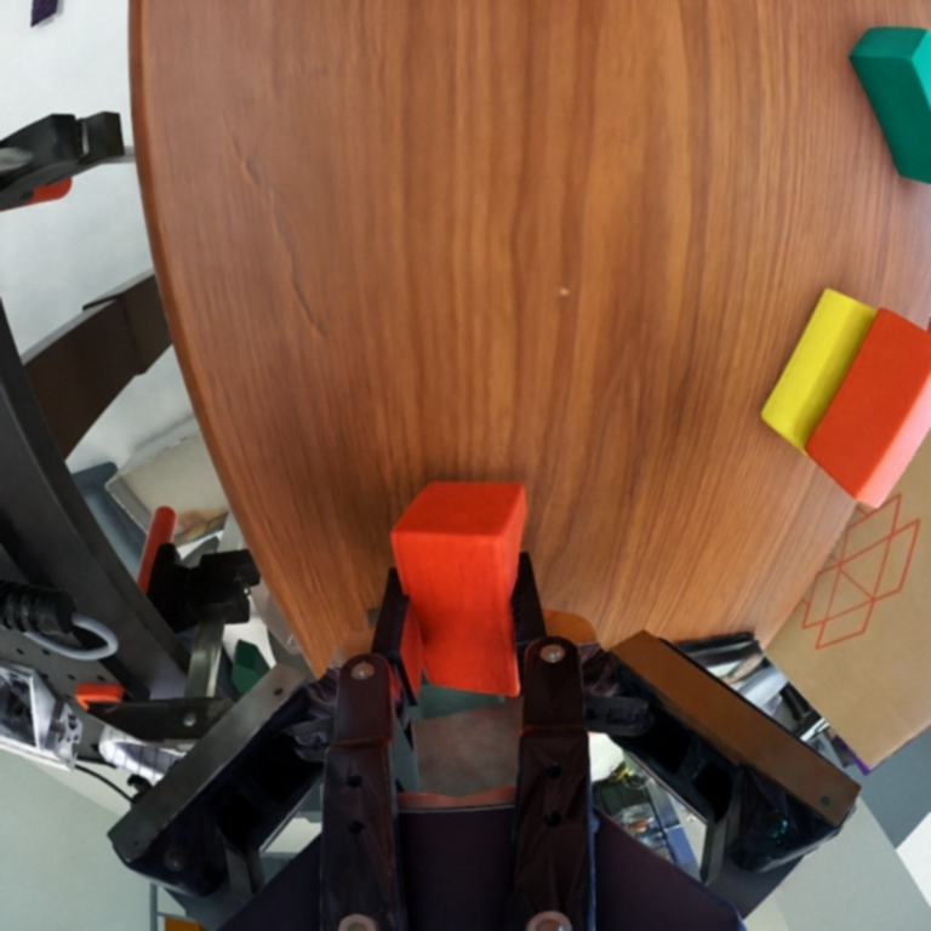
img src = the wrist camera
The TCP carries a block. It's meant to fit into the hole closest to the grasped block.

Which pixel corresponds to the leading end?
(483, 660)
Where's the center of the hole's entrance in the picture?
(449, 672)
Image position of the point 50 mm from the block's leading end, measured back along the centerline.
(464, 536)
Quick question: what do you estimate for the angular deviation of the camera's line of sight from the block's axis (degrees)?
42.0°
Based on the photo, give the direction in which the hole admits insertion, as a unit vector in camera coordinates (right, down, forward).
[0.10, 0.80, 0.59]
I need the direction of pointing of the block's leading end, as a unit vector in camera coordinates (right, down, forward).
[0.12, 0.91, 0.40]
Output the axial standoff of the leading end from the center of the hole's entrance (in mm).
7.4 mm
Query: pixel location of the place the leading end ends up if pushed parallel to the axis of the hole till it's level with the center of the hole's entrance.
(485, 670)
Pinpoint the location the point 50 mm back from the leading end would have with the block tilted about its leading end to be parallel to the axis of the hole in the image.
(469, 563)
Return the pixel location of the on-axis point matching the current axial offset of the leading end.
(447, 662)
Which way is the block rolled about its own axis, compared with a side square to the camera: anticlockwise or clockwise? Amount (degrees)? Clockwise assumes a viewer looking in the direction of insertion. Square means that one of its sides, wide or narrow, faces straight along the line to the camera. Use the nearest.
clockwise, 21.3°
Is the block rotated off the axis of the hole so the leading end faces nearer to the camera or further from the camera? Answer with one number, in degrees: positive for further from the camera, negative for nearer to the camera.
-12.6
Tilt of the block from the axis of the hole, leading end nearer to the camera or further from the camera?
nearer
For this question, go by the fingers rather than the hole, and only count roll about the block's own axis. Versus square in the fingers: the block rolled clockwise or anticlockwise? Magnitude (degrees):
clockwise, 17.3°
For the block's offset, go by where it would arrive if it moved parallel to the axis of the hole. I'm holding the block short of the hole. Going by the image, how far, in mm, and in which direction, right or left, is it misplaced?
12.1 mm, right
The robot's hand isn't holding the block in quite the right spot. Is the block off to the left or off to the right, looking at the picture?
It's off to the right.
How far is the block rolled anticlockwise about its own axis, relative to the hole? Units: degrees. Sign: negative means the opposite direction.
-26.7
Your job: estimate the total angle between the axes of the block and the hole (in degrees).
12.6°
